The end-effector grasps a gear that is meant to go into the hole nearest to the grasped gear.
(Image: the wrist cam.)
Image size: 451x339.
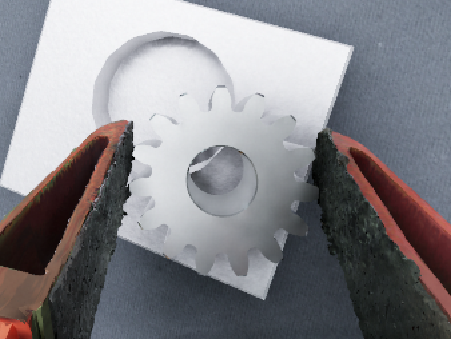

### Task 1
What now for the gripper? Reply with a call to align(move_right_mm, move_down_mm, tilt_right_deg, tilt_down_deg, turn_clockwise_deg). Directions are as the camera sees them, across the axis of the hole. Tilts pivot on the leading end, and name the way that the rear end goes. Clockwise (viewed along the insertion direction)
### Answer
align(-17.5, -17.1, -8, 4, 0)
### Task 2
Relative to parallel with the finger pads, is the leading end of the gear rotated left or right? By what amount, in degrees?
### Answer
0°
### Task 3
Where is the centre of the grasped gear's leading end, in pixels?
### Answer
(216, 167)
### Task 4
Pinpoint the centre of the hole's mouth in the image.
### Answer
(160, 105)
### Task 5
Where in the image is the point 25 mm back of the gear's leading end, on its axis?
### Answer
(221, 180)
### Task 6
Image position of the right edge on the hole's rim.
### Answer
(236, 105)
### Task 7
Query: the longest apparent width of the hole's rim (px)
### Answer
147 px
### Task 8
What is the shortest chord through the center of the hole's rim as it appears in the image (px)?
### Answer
143 px
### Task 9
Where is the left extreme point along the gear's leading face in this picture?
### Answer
(141, 164)
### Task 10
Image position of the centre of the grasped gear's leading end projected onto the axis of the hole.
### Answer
(155, 105)
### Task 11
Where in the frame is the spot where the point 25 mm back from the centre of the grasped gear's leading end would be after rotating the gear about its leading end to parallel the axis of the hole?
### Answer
(204, 188)
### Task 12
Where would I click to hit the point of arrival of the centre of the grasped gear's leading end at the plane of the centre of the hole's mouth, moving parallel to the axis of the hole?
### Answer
(218, 163)
